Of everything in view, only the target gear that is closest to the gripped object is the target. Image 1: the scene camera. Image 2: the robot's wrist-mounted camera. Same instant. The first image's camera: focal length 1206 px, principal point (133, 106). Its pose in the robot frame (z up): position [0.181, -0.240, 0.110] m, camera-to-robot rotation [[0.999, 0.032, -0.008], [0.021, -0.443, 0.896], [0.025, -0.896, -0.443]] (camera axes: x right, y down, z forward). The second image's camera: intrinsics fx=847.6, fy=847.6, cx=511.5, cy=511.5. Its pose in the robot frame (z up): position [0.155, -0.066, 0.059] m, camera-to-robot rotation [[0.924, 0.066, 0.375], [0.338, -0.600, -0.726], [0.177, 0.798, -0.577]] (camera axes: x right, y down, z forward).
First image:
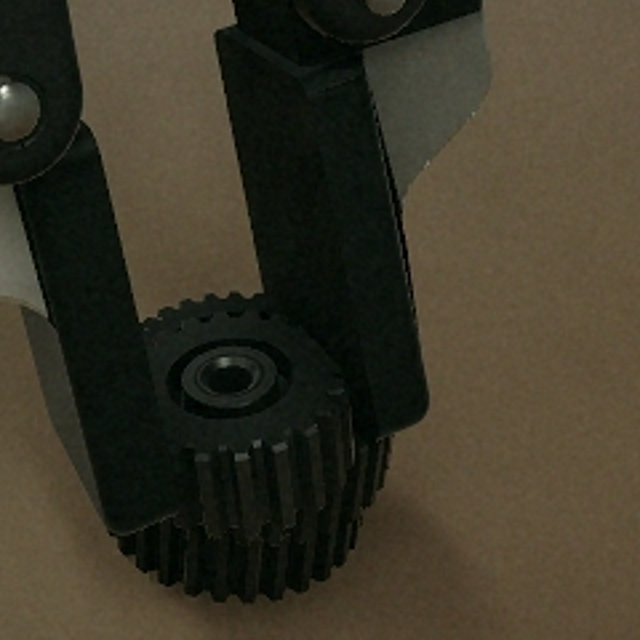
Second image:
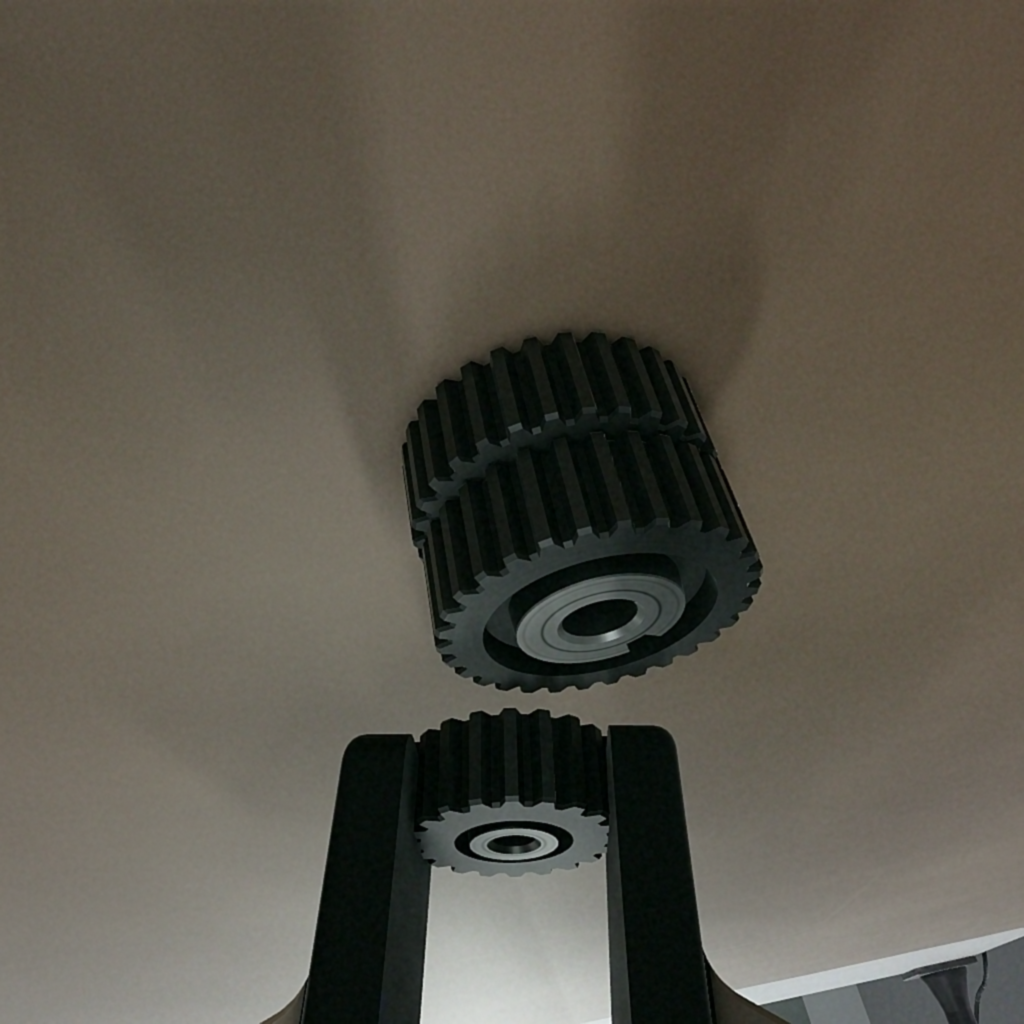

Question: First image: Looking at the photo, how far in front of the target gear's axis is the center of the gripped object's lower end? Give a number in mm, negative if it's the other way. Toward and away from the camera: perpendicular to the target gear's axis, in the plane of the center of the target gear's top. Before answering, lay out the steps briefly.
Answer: The first image: leading end at (240, 454), target gear at (255, 370)
The second image: leading end at (511, 754), target gear at (601, 622)
Let g be the gap along the axis, d the offset away from the first image's camera, and s the offset to the right in the first image
s ≈ -0.8 mm
In the first image it looks -8.3 mm out along the axis: 0.79 g + 0.62 d = -8.3
In the second image it looks 11.4 mm out along the axis: 0.89 g - 0.35 d + 0.28 s = 11.4
Solving: g = 5.2 mm, d = -20.0 mm
Answer: 20.0
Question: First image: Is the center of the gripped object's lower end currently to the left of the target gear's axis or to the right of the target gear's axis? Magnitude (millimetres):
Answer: Left, 0.8 mm
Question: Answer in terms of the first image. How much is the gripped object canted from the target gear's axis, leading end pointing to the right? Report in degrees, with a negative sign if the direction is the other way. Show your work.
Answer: Leading end at (240, 454)
10 mm back along its center line: (228, 372)
If it were straight, that would be at (246, 373)
The difference has a component of 18.2 px to the left
At about 10.59 px/mm, that's 18.2 / 10.59 = 1.7 mm
Its tail end leans asin(1.7 / 10) = 10° that way, so its leading end points to the right
Answer: 10
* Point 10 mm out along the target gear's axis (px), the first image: (261, 298)
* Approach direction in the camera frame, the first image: [-0.02, 0.90, 0.44]
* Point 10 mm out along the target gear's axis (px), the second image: (627, 718)
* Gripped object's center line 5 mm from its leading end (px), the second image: (512, 799)
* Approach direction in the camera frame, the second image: [-0.18, -0.80, 0.58]
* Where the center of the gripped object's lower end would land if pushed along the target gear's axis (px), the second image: (503, 710)
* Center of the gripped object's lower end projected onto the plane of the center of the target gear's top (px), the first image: (236, 494)
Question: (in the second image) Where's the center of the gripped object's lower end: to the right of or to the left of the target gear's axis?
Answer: Left
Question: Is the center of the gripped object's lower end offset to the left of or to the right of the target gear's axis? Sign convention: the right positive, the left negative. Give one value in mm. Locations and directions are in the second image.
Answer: -12.0
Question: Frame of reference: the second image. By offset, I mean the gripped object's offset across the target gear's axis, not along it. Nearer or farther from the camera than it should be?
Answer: farther
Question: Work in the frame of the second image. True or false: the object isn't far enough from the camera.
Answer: False
